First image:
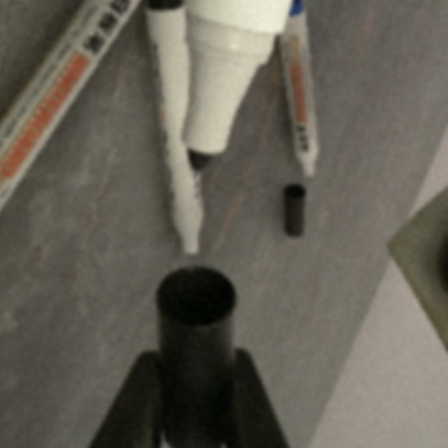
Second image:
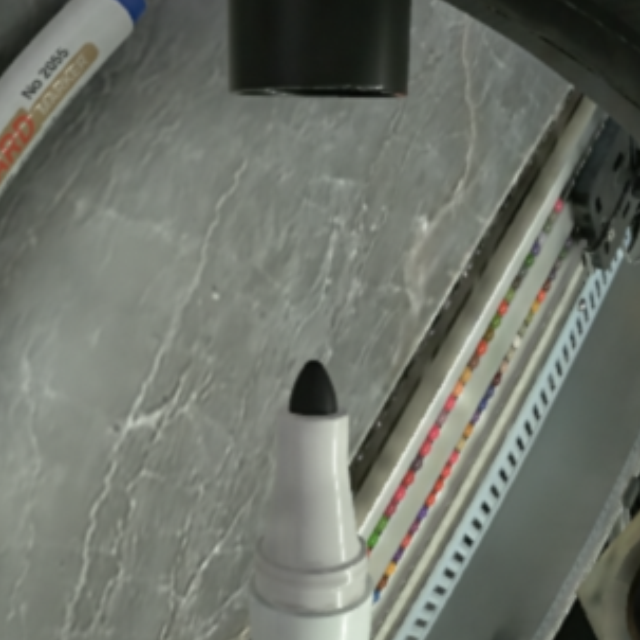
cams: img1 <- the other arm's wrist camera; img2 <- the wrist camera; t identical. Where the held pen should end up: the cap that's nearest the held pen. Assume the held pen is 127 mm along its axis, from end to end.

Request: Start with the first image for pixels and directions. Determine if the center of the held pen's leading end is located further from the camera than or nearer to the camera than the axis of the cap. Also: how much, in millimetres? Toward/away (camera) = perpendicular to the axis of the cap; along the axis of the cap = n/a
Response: 0 mm
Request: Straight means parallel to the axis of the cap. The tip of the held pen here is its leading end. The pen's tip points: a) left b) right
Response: a
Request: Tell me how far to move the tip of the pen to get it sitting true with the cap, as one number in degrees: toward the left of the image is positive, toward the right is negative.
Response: -13°
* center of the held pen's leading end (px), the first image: [195, 170]
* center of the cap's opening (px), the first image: [195, 294]
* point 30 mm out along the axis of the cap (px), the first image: [195, 136]
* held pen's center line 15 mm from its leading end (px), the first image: [218, 79]
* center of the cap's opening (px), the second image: [317, 92]
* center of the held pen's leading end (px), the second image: [313, 359]
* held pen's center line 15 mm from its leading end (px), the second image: [311, 507]
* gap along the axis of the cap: 24 mm
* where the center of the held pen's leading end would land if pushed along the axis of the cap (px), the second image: [318, 92]
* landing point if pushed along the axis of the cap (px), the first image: [196, 294]
